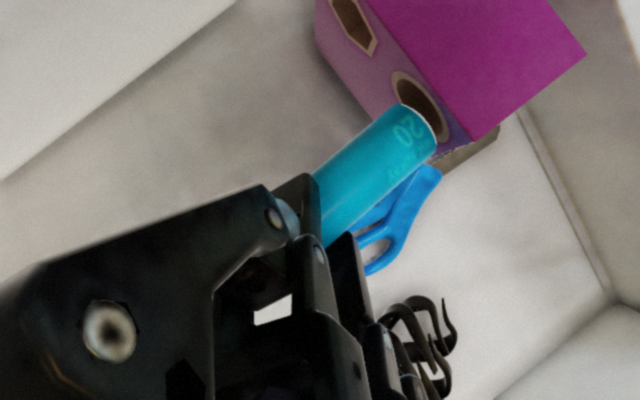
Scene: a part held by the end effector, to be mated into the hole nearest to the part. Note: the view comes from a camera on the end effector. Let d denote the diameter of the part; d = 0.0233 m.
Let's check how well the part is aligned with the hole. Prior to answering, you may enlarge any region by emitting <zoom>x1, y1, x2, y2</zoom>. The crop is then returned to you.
<zoom>290, 10, 480, 200</zoom>
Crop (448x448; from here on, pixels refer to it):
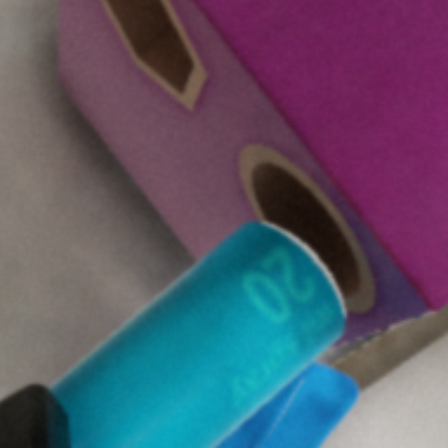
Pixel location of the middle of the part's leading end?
(298, 274)
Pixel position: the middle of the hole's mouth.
(304, 231)
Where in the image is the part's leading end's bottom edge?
(343, 328)
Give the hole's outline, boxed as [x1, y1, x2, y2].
[252, 162, 360, 296]
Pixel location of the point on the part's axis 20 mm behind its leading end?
(204, 355)
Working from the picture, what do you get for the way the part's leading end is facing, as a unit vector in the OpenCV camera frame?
[0.75, -0.64, 0.13]
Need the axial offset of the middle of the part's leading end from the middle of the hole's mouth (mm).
3.8 mm
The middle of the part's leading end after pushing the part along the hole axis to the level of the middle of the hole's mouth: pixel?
(317, 259)
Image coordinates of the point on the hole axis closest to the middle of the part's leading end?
(284, 246)
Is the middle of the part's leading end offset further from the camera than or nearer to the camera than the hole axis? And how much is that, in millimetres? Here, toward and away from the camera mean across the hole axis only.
further, 3.4 mm
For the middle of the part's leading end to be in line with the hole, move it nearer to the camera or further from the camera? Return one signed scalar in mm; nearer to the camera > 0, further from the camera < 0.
3.4
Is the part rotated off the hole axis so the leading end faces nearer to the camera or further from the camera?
further
